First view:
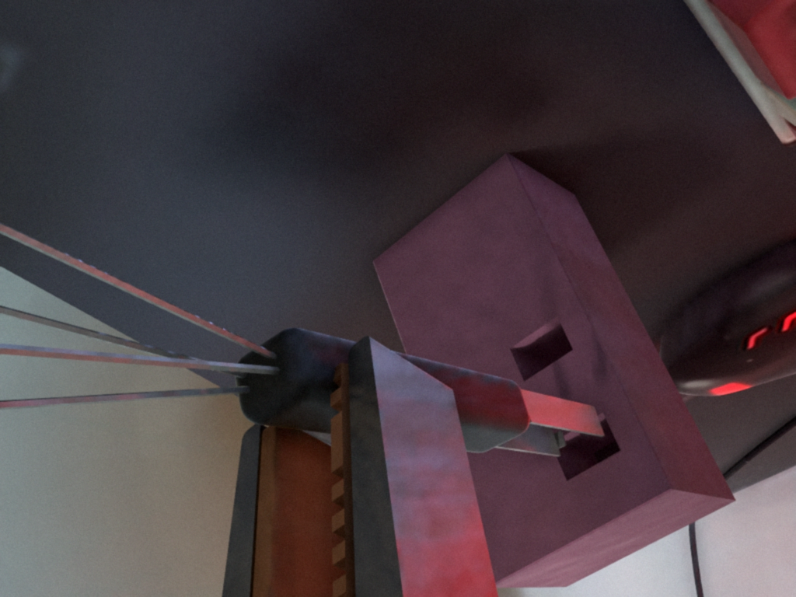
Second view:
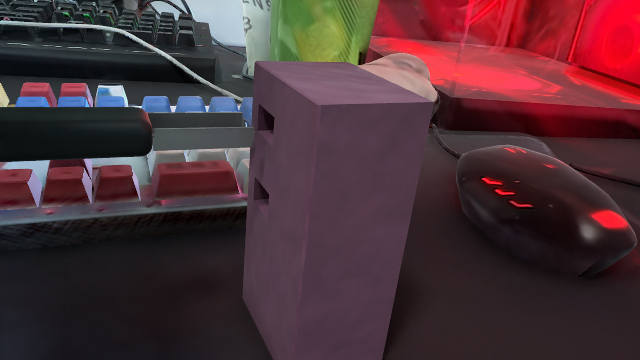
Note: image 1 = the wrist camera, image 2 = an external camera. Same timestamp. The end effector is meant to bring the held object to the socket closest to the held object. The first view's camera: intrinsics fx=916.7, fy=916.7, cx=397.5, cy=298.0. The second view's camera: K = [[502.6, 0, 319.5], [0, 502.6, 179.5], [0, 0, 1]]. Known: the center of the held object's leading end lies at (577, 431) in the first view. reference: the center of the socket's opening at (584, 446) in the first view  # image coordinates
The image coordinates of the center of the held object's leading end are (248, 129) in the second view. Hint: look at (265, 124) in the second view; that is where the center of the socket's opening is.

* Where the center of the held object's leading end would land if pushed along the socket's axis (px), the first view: (588, 434)
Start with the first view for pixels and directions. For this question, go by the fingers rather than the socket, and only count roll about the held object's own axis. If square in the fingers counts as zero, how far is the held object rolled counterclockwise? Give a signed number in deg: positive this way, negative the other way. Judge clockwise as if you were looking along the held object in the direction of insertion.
-7
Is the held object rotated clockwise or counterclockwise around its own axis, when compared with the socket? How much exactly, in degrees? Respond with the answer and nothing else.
Clockwise, 6°
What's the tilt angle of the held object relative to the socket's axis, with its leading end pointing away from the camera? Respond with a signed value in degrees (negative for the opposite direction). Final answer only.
1
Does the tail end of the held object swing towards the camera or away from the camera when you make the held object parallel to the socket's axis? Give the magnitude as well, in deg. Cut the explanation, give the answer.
Away, 1°
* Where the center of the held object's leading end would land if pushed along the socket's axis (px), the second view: (263, 128)
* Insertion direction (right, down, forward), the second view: [0.90, -0.09, 0.43]
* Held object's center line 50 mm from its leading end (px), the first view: (416, 402)
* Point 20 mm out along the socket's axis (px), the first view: (530, 435)
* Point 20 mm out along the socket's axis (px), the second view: (193, 127)
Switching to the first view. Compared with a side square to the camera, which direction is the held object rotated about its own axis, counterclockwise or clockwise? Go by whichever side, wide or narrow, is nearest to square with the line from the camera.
Counterclockwise
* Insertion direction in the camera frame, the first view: [0.64, 0.23, 0.74]
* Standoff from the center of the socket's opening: 4 mm
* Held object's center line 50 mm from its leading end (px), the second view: (47, 132)
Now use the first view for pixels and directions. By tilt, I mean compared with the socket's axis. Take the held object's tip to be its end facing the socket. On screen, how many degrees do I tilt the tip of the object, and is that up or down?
2°, down
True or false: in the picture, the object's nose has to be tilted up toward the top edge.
False
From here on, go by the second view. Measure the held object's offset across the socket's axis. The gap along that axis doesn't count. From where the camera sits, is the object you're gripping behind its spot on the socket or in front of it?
Behind
